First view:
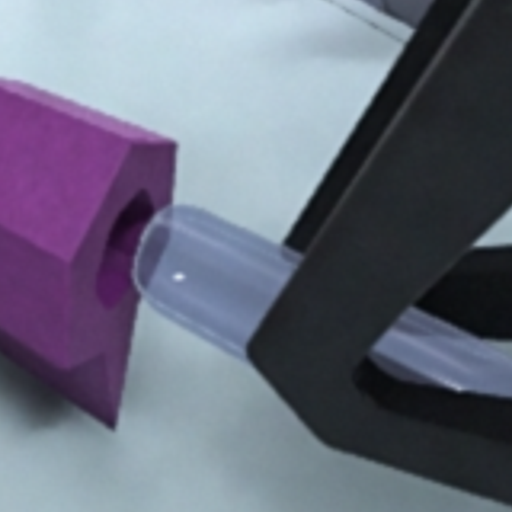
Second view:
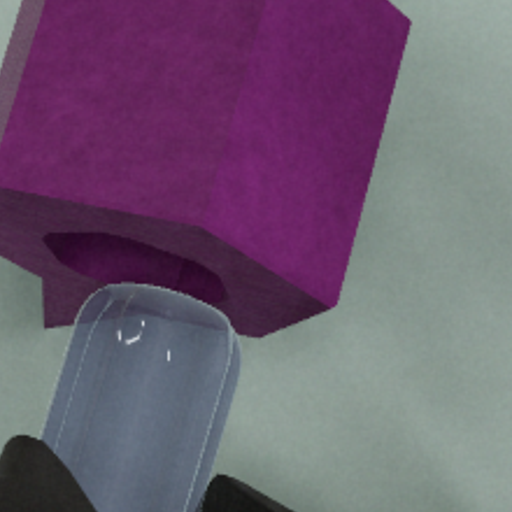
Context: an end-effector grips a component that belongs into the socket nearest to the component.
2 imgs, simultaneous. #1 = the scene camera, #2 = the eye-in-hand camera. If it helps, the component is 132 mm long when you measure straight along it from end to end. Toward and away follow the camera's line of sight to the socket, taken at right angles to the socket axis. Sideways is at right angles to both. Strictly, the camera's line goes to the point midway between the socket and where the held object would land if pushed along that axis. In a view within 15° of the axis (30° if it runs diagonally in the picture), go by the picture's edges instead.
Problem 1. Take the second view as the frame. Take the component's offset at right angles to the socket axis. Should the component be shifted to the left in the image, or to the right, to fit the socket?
It should be shifted to the left.

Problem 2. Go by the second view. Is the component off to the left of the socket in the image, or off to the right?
It's off to the right.

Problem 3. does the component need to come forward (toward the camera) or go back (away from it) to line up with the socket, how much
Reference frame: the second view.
forward, 2.9 mm

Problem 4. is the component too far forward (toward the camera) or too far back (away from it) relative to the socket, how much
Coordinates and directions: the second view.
too far back, 2.9 mm
